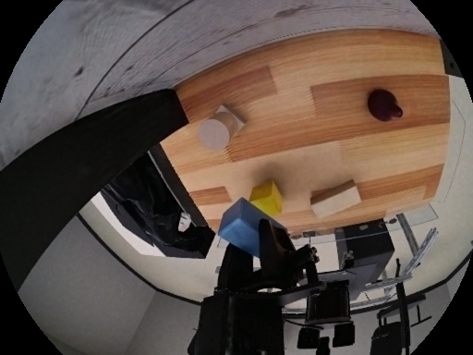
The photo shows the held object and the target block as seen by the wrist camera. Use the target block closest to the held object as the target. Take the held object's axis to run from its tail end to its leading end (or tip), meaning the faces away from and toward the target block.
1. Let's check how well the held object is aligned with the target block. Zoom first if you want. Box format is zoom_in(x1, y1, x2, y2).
zoom_in(180, 140, 300, 260)
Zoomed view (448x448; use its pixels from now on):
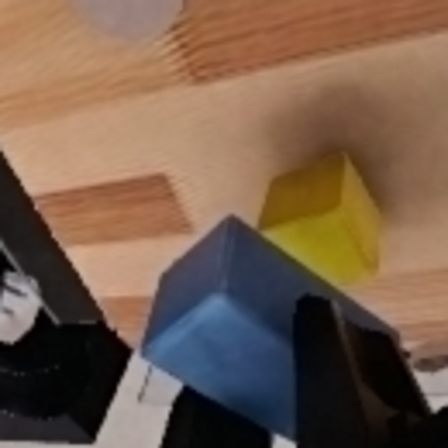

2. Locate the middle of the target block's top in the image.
(316,257)

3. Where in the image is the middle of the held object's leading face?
(284,305)

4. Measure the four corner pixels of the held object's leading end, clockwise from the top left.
(158,274), (231,208), (402,331), (325,380)

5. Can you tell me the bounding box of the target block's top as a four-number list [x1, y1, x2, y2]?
[251, 208, 378, 298]

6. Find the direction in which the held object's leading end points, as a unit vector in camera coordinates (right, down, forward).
[0.12, -0.51, 0.85]

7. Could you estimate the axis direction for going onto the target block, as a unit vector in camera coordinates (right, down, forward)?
[0.25, -0.55, 0.79]

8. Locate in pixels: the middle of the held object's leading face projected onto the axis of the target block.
(300,339)

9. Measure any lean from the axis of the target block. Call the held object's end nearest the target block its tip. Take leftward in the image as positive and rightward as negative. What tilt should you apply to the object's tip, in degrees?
-8°

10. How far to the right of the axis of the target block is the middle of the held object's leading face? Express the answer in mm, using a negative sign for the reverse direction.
-6.0

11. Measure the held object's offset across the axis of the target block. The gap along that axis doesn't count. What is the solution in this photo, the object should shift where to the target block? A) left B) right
B

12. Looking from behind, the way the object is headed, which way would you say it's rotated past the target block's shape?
Counterclockwise.

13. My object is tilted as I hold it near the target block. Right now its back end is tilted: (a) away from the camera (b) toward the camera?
b

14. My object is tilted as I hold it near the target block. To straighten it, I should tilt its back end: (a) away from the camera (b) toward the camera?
a

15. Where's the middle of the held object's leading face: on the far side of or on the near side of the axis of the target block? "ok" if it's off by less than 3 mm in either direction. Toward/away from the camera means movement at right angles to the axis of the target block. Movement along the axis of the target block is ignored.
Near side

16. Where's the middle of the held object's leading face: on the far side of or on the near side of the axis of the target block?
Near side
